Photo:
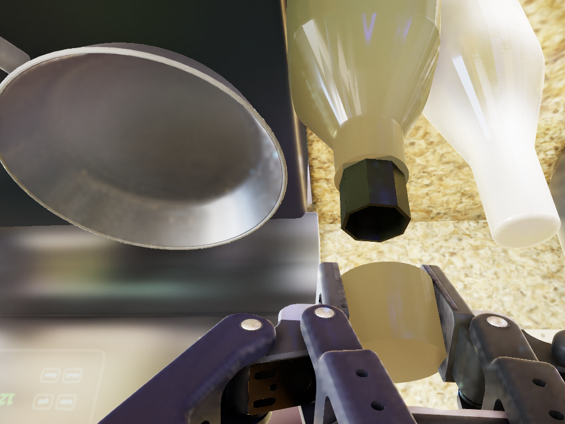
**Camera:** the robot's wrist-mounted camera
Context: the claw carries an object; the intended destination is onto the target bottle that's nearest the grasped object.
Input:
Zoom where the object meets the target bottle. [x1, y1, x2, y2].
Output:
[210, 100, 500, 390]
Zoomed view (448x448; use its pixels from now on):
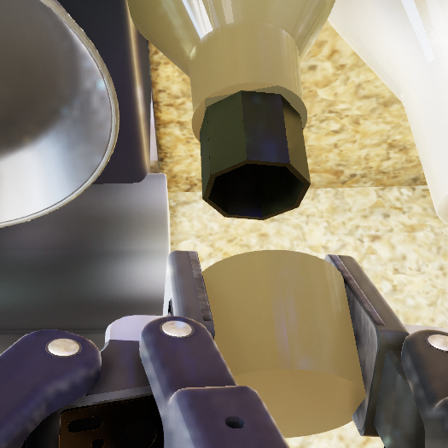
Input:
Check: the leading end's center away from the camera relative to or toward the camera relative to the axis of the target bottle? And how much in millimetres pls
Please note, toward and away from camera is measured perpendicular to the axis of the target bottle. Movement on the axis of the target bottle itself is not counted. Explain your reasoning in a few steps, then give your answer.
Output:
Leading end at (266, 290), target bottle at (255, 191)
Gap along the axis ≈ 31.8 mm
Pushed straight on, it lands at (254, 171)
Its miss has a component of 20.4 px toward the camera
Scale that way ≈ 2.41 px/mm
Offset = 20.4 / 2.41 = 8.5 mm
Final answer: toward, 8.5 mm
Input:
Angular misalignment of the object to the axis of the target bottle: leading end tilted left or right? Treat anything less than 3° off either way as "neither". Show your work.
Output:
Leading end at (266, 290)
20 mm back along its center line: (276, 379)
If it were straight, that would be at (274, 382)
The difference has a component of 1.5 px right
At about 5.23 px/mm, that's 1.5 / 5.23 = 0.3 mm
Its tail end leans asin(0.3 / 20) = 1° that way, so its leading end points left
Final answer: neither
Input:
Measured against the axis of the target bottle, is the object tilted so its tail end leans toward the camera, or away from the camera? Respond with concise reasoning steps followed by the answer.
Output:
If it were straight, the object would be seen about 63° from end-on
It's seen about 59° from end-on
Its tail end leans 63 - 59 = 4° toward the camera, so its leading end points away from the camera
Final answer: toward
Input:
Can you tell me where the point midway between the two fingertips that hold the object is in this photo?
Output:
(255, 289)
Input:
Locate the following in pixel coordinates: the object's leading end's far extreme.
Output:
(269, 327)
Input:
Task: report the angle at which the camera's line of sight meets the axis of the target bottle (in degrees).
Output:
55°
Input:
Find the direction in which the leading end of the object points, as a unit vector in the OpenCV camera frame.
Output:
[0.04, -0.76, 0.65]
